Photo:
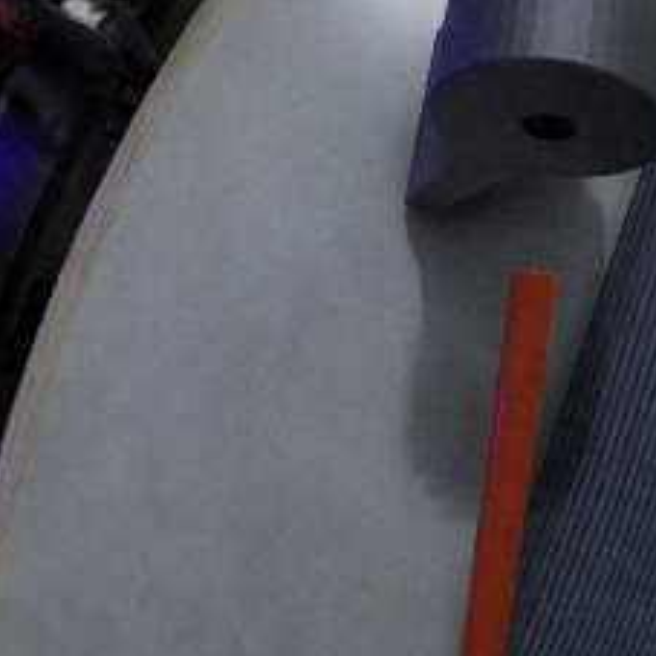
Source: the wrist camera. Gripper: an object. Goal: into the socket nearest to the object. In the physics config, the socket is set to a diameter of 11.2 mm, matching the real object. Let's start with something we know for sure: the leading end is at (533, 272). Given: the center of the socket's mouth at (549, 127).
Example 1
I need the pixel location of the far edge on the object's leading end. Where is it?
(533, 275)

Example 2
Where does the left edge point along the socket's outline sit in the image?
(520, 124)

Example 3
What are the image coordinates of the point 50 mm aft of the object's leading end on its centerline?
(497, 540)

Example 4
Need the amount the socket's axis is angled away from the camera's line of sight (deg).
62 deg

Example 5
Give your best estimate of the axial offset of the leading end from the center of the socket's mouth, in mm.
31 mm

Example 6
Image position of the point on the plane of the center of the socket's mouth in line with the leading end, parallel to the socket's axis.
(552, 122)

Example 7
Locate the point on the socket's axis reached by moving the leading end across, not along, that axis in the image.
(531, 276)

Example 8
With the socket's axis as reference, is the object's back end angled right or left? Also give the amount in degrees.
left, 1 deg

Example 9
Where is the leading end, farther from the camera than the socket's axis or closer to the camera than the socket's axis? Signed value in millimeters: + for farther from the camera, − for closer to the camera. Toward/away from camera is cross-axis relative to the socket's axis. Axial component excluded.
-3

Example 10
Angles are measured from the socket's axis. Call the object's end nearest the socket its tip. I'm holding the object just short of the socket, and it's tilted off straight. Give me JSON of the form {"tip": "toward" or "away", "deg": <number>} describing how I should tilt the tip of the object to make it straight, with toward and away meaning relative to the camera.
{"tip": "away", "deg": 9}

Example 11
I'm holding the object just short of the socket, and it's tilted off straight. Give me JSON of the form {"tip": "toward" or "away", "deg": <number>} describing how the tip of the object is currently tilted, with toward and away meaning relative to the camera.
{"tip": "toward", "deg": 9}
